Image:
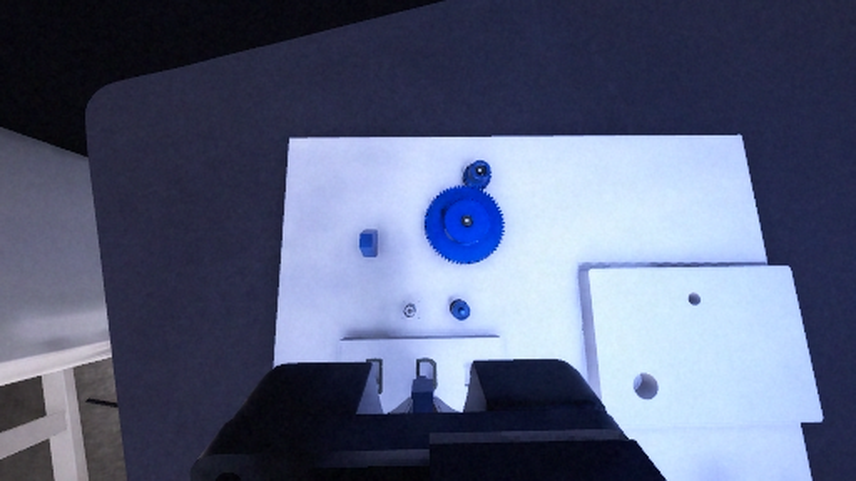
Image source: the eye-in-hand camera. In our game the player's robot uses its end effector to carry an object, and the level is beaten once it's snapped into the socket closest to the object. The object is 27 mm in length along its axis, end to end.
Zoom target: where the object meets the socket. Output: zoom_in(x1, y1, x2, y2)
zoom_in(320, 310, 490, 480)
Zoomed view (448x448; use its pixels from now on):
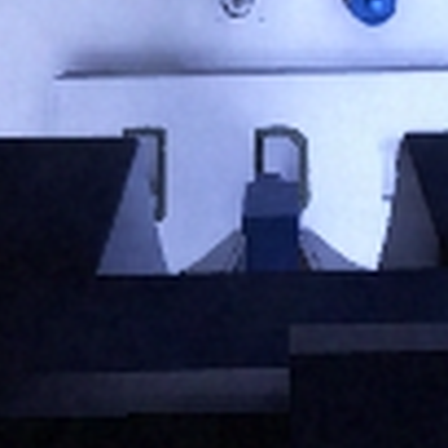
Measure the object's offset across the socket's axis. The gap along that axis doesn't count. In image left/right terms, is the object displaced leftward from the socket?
Yes
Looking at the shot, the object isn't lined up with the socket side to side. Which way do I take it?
Right
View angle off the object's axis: 23°
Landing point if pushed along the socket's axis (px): [272, 179]
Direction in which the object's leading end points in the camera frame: [-0.02, 0.13, 0.99]
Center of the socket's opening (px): [281, 172]
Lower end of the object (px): [271, 209]
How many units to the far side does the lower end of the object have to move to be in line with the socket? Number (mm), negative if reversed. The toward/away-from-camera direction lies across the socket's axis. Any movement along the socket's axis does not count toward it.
-1.6
